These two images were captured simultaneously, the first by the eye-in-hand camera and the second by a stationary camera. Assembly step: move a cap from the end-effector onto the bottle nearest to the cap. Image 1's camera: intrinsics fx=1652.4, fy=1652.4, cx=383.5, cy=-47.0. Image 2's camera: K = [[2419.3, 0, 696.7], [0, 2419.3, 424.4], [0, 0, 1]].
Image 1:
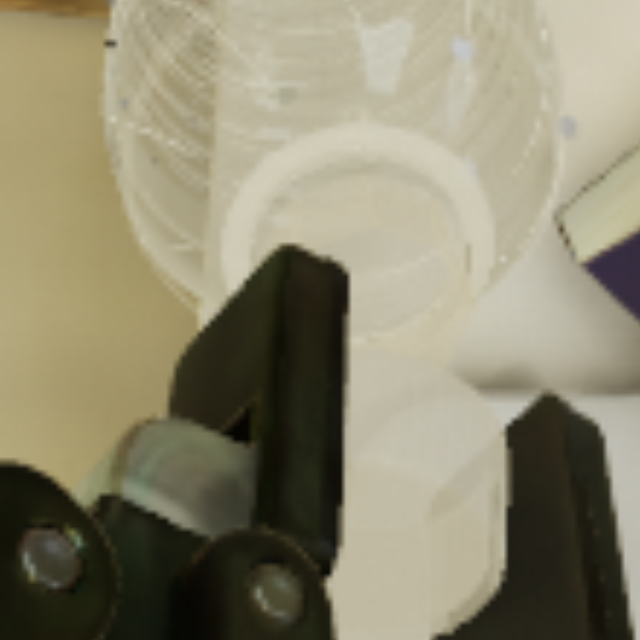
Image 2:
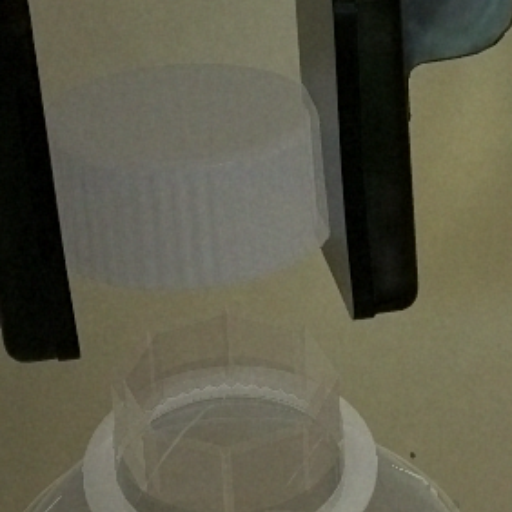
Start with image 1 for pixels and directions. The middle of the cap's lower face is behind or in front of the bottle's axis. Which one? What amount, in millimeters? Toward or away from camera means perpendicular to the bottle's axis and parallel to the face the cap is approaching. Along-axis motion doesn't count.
Behind, 5 mm
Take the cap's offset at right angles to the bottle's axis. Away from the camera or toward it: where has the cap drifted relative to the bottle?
Away from it
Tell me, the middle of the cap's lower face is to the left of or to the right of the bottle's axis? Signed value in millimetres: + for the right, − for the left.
-3
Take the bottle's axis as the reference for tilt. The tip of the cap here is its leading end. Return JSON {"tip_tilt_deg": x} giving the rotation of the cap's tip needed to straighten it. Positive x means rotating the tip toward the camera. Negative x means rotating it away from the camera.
{"tip_tilt_deg": -11}
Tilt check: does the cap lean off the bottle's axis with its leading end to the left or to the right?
Right
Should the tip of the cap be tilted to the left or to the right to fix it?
The tip should be tilted to the left.
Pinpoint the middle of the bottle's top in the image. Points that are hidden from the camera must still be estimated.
(369, 311)
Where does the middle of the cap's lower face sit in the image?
(364, 448)
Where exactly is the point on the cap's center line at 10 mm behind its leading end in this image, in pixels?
(357, 530)
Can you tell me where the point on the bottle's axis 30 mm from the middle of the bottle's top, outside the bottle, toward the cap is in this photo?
(398, 493)
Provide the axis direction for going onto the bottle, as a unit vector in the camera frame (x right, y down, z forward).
[-0.10, -0.36, 0.93]
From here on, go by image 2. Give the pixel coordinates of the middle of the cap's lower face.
(191, 230)
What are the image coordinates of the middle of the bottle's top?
(226, 378)
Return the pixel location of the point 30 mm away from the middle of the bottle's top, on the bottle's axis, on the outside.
(211, 153)
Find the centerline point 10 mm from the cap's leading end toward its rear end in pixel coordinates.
(183, 141)
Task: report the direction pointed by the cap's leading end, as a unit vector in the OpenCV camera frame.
[-0.01, 0.87, 0.49]
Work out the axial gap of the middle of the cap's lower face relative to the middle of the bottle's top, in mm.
16 mm
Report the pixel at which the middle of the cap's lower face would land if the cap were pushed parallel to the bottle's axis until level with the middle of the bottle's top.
(200, 346)
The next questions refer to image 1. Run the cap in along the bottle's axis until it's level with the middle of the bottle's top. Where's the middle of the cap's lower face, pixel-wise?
(351, 355)
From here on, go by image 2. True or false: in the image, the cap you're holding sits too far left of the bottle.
True
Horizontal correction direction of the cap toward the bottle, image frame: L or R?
R
